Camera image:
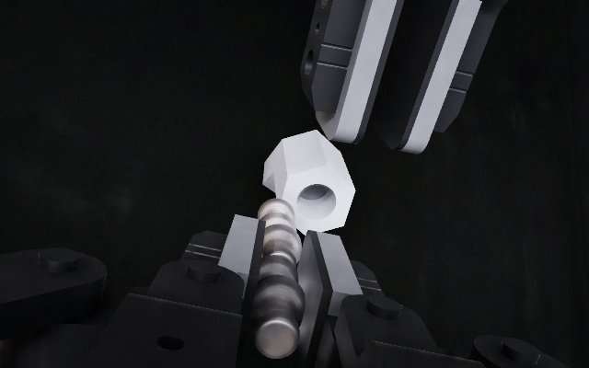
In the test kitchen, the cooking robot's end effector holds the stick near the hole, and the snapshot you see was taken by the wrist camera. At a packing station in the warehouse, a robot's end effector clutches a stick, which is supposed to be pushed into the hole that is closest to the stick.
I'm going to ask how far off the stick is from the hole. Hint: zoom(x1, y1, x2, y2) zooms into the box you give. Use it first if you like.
zoom(160, 150, 340, 330)
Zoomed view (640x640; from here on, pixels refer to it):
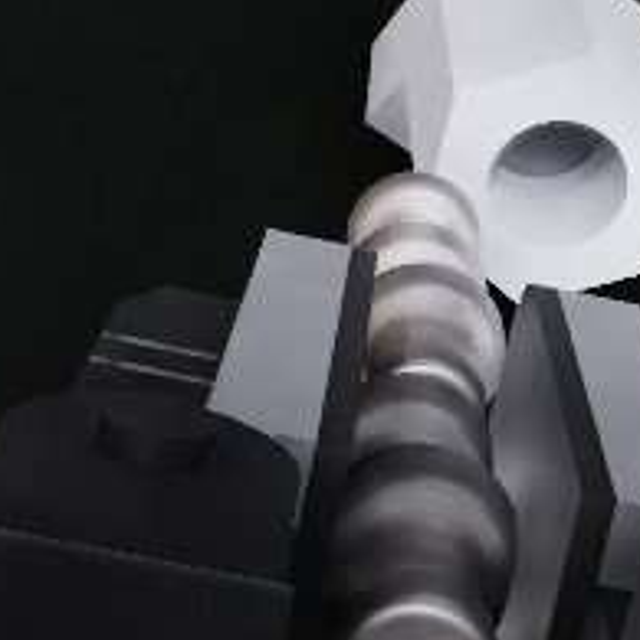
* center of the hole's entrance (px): [557, 185]
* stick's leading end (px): [414, 234]
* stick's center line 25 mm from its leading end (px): [413, 324]
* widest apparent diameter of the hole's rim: 142 px
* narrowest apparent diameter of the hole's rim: 126 px
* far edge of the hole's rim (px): [566, 247]
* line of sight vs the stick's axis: 15 degrees
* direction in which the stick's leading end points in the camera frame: [-0.03, -0.20, 0.98]
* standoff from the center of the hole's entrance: 0.28 cm
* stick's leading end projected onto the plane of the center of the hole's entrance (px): [413, 219]
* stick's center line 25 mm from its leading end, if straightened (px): [427, 391]
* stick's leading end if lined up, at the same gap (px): [561, 199]
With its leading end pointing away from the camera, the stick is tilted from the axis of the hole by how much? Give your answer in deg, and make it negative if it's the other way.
12
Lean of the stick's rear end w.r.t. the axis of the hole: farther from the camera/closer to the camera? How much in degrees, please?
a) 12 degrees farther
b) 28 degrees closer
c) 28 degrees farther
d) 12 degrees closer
d
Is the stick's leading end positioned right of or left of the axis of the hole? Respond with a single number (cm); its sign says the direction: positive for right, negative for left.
-1.24
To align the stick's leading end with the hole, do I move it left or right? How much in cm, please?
1.24 cm right
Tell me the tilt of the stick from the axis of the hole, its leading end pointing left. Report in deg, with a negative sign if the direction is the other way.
0
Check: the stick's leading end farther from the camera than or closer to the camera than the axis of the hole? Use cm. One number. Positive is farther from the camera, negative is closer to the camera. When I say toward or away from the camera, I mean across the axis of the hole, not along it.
0.11
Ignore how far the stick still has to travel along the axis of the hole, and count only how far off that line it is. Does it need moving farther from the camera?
No.
